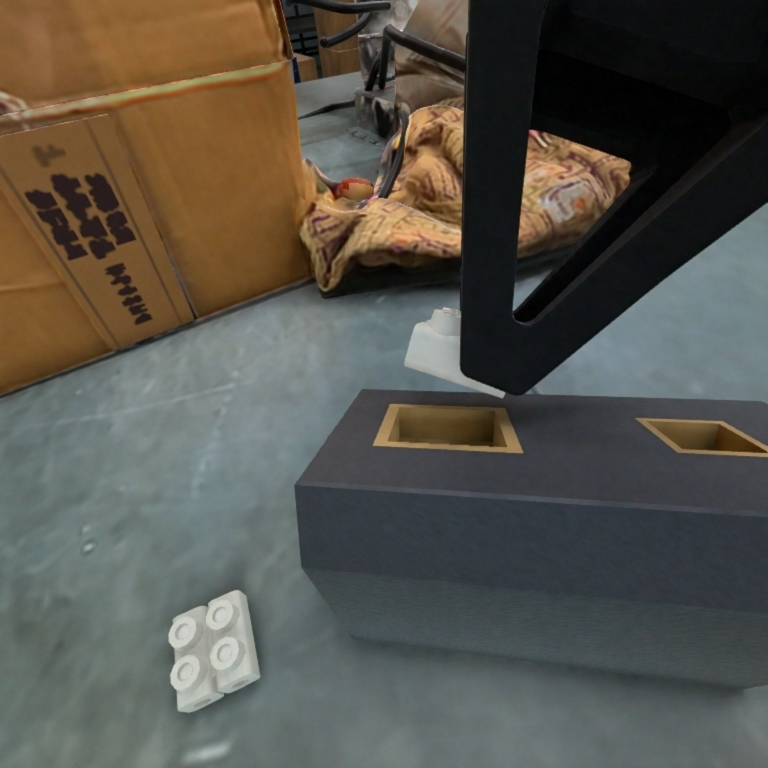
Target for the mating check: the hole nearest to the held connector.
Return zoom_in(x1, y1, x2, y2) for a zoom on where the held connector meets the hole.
zoom_in(350, 330, 560, 540)
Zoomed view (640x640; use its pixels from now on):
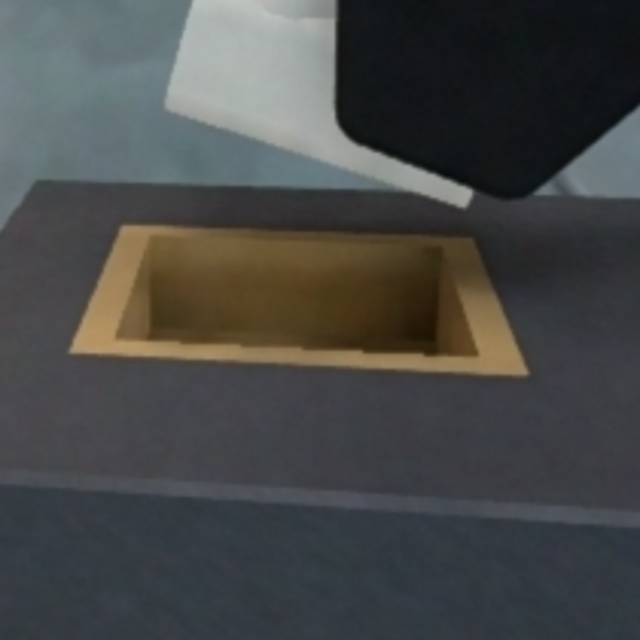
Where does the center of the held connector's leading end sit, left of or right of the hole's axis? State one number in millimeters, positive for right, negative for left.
2
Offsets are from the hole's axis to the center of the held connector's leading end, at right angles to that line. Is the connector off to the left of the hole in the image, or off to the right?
It's off to the right.
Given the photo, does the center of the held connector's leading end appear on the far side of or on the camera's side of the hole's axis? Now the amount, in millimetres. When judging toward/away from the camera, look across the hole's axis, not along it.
10 mm to the far side
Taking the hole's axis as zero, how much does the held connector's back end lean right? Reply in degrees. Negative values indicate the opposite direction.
15
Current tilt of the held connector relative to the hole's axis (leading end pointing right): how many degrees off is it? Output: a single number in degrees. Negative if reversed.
-15
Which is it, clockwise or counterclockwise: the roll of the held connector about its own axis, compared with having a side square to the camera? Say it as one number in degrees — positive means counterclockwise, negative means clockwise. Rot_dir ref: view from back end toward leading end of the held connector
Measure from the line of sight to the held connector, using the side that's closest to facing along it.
-4
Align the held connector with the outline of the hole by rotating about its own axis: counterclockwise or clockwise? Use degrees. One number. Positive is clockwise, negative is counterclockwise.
-10
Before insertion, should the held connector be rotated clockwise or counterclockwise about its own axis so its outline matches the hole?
Counterclockwise
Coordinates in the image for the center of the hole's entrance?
[293, 288]
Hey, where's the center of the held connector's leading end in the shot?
[328, 137]
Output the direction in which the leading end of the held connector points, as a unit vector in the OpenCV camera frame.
[-0.24, 0.92, 0.30]
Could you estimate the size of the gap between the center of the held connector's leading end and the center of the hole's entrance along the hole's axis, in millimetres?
9
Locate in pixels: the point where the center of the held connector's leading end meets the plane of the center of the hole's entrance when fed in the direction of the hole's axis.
[323, 245]
